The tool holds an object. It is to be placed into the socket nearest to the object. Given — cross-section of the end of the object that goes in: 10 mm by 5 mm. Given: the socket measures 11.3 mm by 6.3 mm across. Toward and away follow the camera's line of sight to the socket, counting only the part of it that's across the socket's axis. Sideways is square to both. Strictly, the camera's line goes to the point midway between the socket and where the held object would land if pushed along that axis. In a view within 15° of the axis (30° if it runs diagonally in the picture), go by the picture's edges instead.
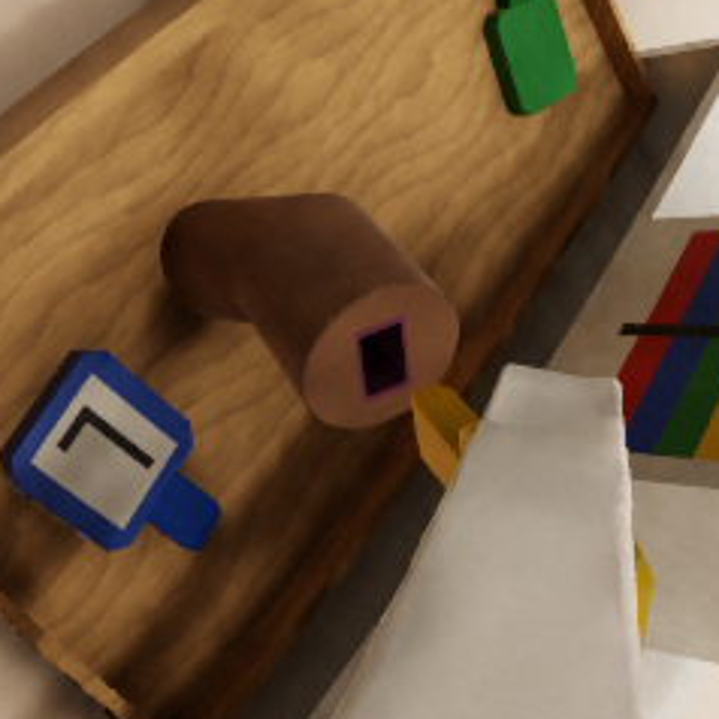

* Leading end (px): (424, 408)
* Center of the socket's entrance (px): (383, 360)
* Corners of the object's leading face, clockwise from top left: (405, 390), (435, 376), (441, 426), (413, 439)
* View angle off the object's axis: 52 degrees
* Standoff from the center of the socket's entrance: 16 mm
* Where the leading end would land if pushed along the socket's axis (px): (362, 334)
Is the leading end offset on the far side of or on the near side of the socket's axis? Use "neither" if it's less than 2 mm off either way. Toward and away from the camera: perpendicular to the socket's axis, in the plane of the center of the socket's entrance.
Near side
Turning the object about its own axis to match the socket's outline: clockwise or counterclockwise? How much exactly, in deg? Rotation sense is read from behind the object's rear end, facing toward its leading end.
Clockwise, 2 degrees
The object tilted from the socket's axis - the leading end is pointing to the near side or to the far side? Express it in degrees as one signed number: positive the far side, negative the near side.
+1
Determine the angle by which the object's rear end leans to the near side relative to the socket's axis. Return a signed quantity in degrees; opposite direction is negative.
+1
